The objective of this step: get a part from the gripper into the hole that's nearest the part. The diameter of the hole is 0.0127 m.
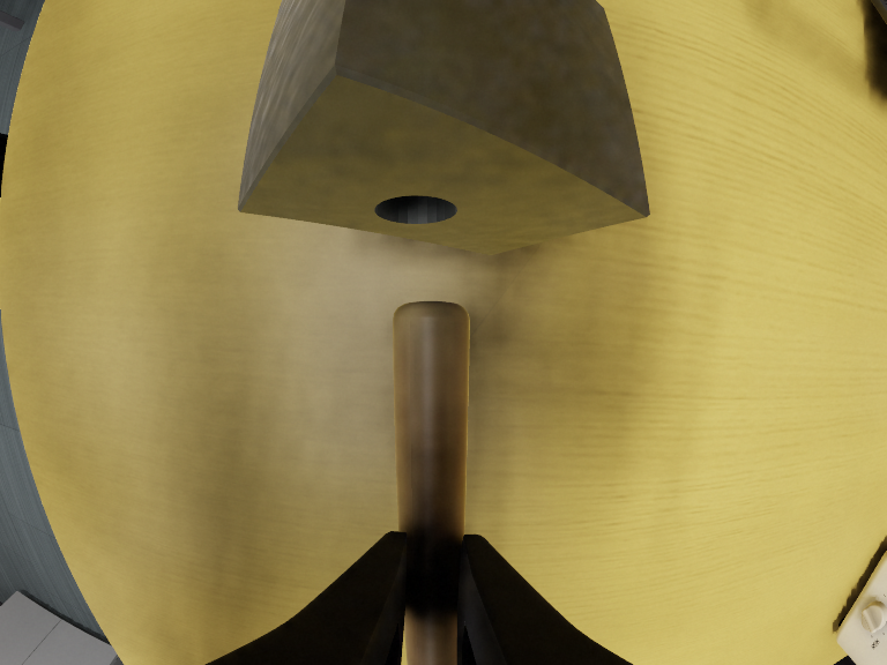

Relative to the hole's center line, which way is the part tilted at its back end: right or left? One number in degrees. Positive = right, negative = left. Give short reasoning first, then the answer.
Leading end at (431, 304)
50 mm back along its center line: (431, 592)
If it were straight, that would be at (434, 592)
The difference has a component of 3.6 px left
At about 5.72 px/mm, that's 3.6 / 5.72 = 0.6 mm
Its back end leans asin(0.6 / 50) = 1° that way, so its leading end points right
So: -1

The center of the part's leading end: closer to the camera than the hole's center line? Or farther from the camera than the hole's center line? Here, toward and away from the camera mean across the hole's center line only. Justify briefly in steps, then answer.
Leading end at (431, 304), hole at (415, 211)
Gap along the axis ≈ 14.1 mm
Pushed straight in, it lands at (430, 219)
Its miss has a component of 8.8 px farther from the camera
Scale that way ≈ 2.07 px/mm
Offset = 8.8 / 2.07 = 4.3 mm
So: farther

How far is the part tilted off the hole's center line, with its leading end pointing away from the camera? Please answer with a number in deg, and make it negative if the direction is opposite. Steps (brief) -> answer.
If it were straight, the part would be seen about 83° from end-on
It's seen about 82° from end-on
Its back end leans 83 - 82 = 1° closer to the camera, so its leading end points farther from the camera
So: 1

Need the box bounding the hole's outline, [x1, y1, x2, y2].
[374, 195, 457, 224]

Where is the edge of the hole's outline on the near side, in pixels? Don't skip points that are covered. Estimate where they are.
(415, 195)

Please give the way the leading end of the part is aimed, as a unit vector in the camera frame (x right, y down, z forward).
[0.00, -1.00, 0.06]

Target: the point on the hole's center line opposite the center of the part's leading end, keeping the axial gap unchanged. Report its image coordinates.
(415, 300)

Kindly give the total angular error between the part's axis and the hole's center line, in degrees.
1°
